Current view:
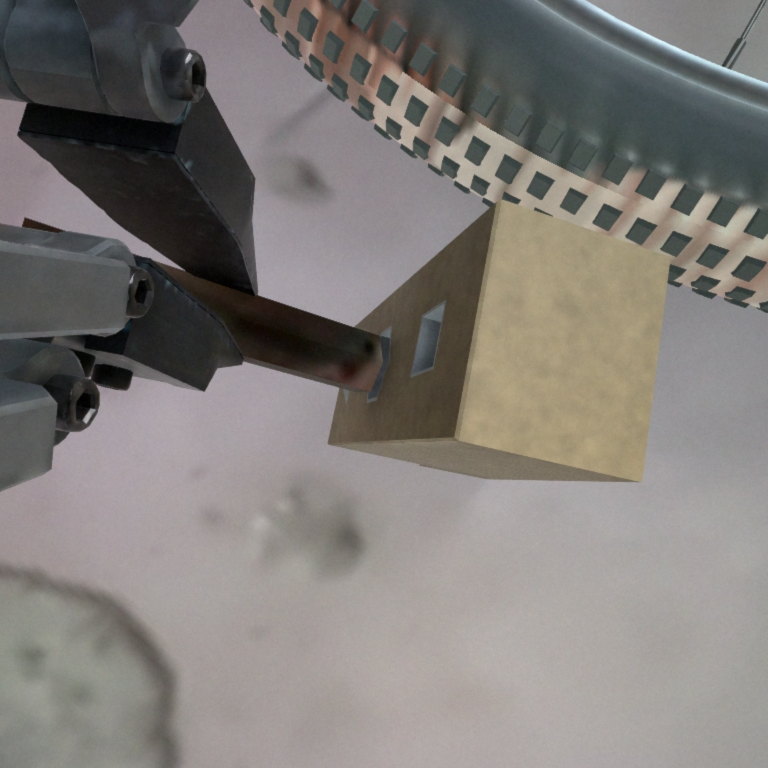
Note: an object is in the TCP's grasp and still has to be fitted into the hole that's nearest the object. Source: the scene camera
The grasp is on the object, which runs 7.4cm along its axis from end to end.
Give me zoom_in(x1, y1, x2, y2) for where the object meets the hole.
zoom_in(190, 200, 440, 450)
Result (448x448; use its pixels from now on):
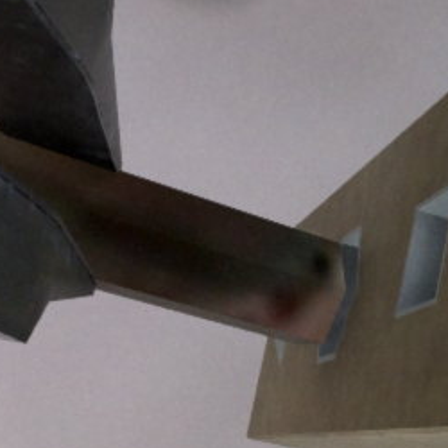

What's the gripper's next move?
Tilt the object's tail end 15° away from the camera, pivoting on its leading end. Then slide it straight in.

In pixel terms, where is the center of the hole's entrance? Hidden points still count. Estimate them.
(338,295)

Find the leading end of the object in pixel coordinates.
(319,294)

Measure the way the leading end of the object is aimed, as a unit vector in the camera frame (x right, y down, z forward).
[0.85, 0.21, 0.49]

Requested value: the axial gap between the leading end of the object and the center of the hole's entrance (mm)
2.6 mm

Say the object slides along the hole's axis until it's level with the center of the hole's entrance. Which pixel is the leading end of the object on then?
(337,299)
